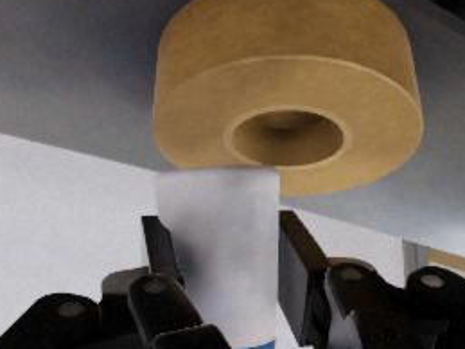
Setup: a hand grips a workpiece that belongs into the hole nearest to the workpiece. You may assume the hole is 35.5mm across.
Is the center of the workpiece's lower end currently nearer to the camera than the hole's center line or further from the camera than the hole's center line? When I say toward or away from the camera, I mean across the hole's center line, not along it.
nearer
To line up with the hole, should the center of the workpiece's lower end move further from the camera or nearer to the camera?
further
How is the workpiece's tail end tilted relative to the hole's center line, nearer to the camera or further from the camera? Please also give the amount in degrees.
further, 22 degrees
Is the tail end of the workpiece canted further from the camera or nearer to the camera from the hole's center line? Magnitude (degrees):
further, 22 degrees
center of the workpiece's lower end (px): (215, 170)
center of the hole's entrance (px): (287, 140)
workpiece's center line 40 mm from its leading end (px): (222, 317)
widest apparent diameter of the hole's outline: 112 px
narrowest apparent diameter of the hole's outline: 56 px
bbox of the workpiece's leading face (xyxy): [154, 163, 277, 176]
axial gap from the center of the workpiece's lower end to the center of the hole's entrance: 20 mm
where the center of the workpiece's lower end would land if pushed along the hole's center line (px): (218, 109)
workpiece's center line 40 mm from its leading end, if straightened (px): (206, 315)
